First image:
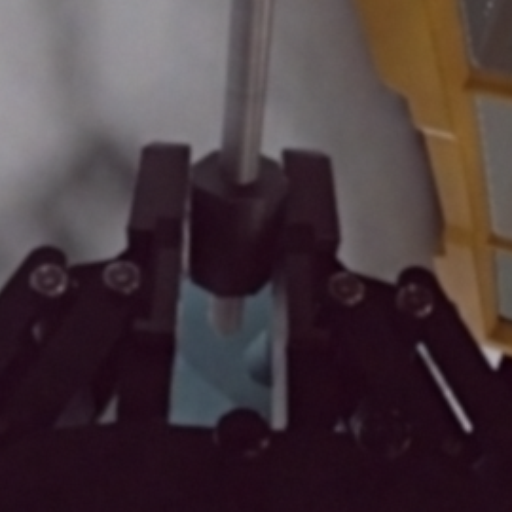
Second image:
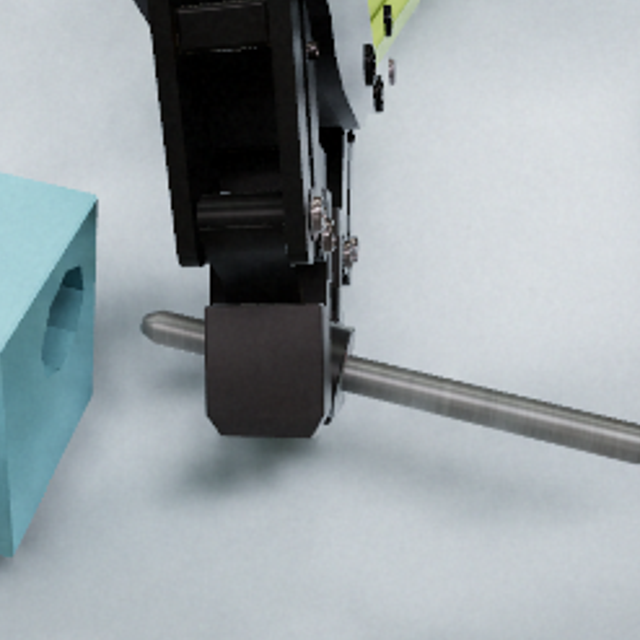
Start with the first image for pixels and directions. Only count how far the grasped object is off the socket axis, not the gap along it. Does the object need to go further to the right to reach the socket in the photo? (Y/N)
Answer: Y

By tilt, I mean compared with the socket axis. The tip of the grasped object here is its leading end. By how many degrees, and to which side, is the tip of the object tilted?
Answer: 8° to the left

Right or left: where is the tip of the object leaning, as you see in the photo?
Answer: left

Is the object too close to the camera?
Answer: Yes.

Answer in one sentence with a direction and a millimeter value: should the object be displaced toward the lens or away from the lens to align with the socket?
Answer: It should be displaced 1.7 mm away from the lens.
